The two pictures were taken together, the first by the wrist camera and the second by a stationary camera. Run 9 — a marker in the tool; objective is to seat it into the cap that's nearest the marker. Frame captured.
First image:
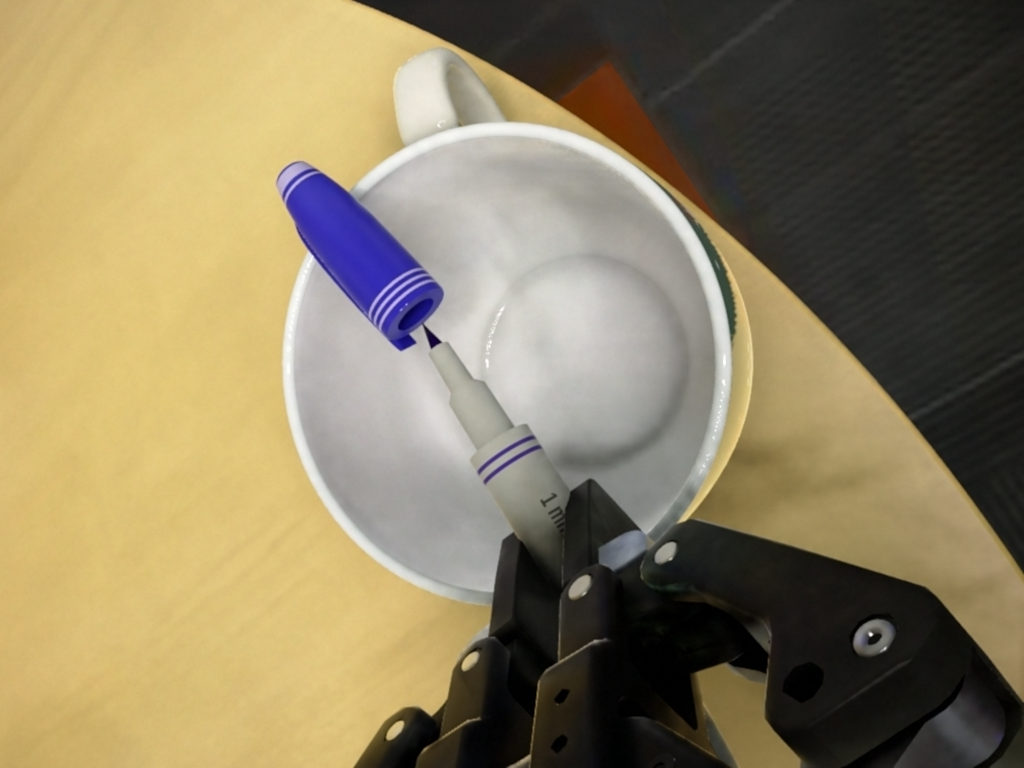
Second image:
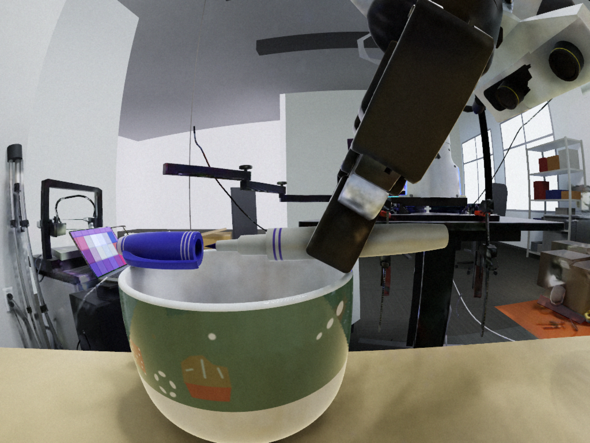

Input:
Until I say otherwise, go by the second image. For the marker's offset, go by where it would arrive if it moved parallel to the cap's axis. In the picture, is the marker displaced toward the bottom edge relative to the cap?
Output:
No
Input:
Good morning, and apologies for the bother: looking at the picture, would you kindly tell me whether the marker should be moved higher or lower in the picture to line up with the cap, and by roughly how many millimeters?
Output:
Lower, by 2 mm
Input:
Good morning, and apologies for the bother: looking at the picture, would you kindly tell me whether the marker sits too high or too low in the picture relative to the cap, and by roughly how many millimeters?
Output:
Too high, by 2 mm
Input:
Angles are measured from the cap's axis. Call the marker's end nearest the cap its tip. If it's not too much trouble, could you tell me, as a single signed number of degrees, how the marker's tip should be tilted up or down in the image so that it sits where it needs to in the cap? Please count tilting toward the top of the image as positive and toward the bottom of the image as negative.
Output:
+2.2°
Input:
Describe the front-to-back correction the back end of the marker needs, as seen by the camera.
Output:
Leaning away from the camera
